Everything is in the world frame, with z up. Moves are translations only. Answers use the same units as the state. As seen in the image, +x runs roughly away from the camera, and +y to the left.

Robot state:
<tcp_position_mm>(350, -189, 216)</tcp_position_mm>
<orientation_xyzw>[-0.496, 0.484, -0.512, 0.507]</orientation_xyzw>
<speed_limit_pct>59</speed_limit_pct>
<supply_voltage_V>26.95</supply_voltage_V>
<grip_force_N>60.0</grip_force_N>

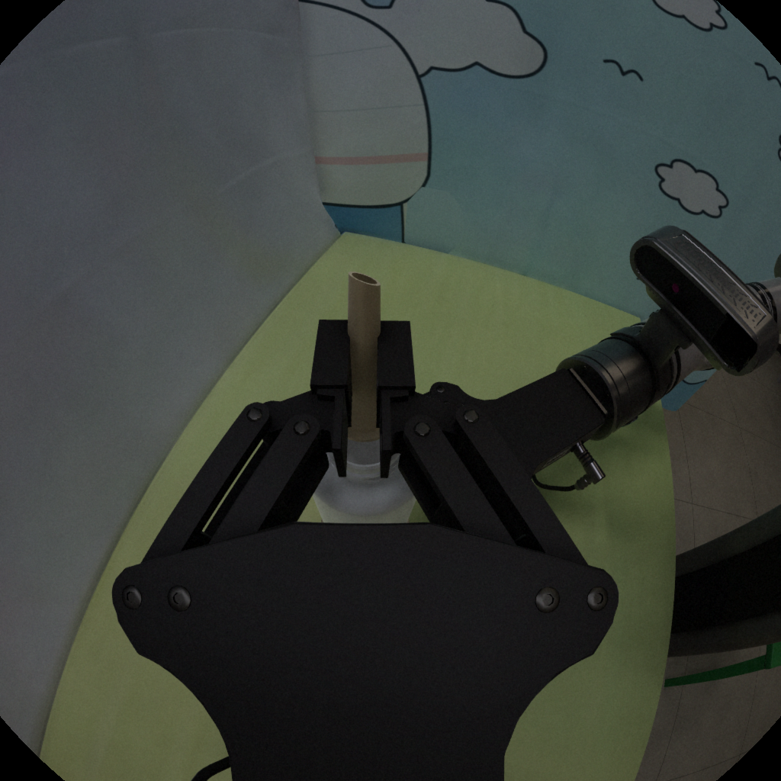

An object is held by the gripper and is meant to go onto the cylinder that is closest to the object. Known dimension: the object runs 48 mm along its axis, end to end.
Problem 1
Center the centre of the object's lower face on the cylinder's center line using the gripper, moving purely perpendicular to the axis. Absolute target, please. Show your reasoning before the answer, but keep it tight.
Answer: Now at (350, -189, 216)
Move by (-7, 0, 0)
x: 350 - 7 = 343
y: -189 + 0 = -189
z: 216 + 0 = 216
Answer: (343, -189, 216)
